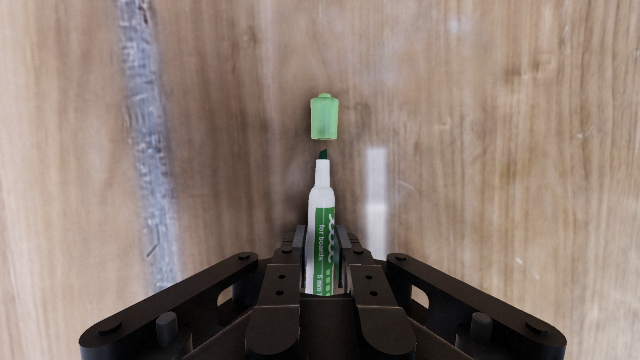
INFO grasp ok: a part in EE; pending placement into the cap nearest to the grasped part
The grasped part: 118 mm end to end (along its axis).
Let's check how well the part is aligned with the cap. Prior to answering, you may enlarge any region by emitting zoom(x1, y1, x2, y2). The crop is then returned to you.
zoom(280, 100, 380, 200)
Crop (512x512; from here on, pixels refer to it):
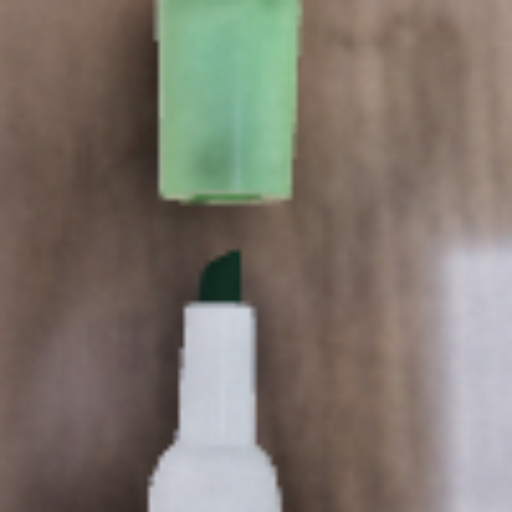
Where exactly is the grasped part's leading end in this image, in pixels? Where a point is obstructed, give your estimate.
(227, 249)
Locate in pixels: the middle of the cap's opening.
(225, 197)
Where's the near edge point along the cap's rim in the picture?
(225, 194)
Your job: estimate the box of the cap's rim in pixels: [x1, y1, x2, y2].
[186, 194, 265, 200]
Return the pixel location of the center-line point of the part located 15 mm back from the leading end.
(224, 374)
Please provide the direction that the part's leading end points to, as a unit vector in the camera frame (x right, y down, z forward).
[0.03, -1.00, -0.08]
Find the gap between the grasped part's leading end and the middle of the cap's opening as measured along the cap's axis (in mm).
6.3
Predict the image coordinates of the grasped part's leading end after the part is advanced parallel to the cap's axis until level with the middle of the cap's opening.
(228, 196)
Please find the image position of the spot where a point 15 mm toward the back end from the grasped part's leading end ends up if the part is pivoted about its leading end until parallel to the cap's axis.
(225, 374)
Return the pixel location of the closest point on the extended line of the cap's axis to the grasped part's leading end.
(224, 250)
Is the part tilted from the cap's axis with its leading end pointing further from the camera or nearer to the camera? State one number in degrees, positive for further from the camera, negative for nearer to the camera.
+1
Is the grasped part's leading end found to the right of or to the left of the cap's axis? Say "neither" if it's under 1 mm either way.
neither
